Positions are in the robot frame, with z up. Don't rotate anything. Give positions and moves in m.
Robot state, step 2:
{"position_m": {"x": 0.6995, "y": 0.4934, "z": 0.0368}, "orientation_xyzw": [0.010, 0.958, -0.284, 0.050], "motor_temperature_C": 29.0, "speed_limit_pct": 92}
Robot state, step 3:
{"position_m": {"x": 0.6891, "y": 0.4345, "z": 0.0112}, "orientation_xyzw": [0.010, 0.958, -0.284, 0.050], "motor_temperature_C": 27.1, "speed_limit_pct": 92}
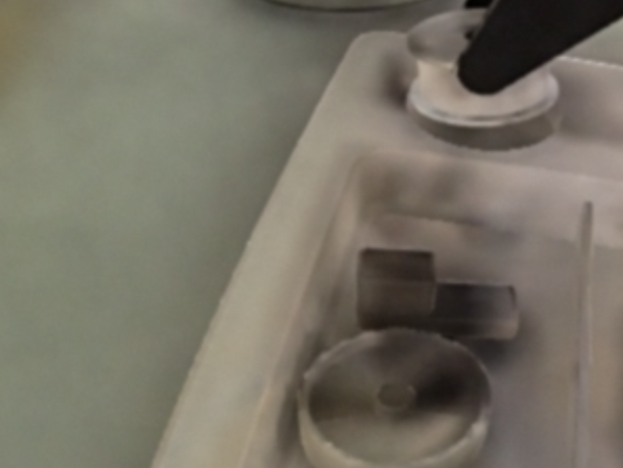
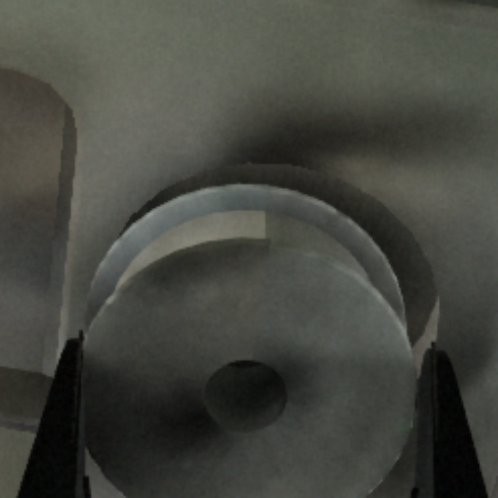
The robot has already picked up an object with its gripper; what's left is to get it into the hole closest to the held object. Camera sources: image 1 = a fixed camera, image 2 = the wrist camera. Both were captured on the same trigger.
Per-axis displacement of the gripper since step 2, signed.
{"x": -0.0104, "y": -0.0589, "z": -0.0256}
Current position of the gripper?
{"x": 0.6891, "y": 0.4345, "z": 0.0112}
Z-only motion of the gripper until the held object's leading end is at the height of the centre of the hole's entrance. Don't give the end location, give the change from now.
{"x": 0.0000, "y": 0.0000, "z": -0.0036}
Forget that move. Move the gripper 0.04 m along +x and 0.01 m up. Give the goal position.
{"x": 0.7291, "y": 0.4345, "z": 0.0212}
